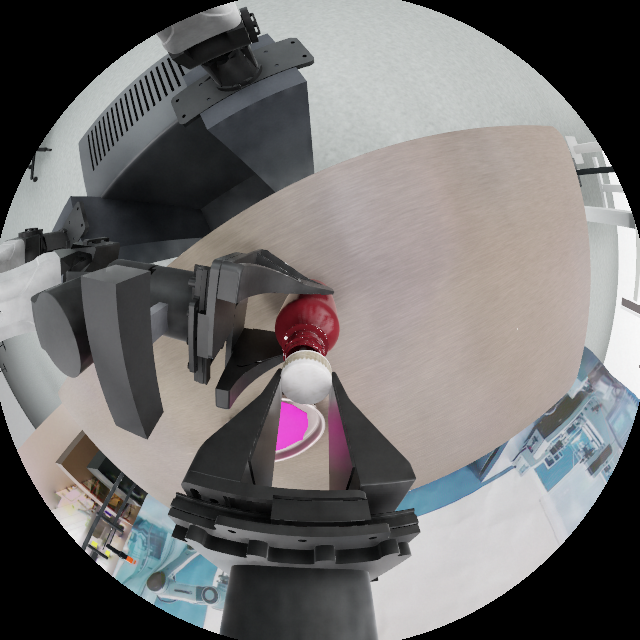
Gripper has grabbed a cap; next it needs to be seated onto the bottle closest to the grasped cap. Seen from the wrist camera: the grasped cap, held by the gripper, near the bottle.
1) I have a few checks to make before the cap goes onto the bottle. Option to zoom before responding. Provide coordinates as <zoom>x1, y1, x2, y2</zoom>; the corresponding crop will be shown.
<zoom>260, 310, 360, 410</zoom>
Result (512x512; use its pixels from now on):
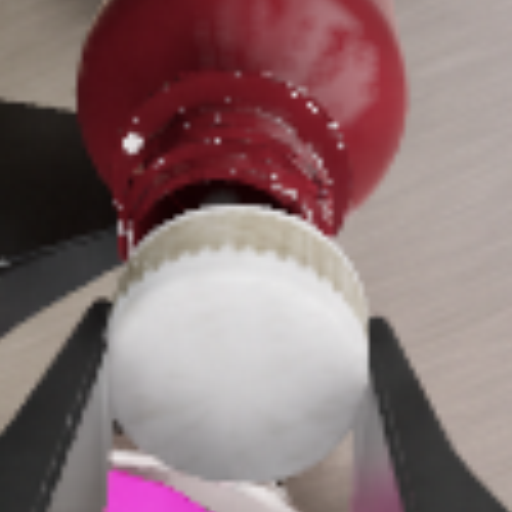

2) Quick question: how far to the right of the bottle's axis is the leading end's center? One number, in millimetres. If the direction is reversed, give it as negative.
3.0

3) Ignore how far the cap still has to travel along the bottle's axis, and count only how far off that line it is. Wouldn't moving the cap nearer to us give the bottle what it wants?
Yes

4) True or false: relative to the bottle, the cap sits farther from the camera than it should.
True
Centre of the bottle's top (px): (221, 257)
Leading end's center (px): (239, 315)
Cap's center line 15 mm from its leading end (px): (232, 388)
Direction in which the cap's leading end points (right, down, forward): [0.00, -0.33, 0.94]
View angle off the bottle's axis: 31.1 degrees
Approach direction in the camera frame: [0.00, -0.35, 0.94]
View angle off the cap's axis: 32.4 degrees
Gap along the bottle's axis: 5.7 mm
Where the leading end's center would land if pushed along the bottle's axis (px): (242, 290)
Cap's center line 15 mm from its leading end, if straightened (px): (233, 391)
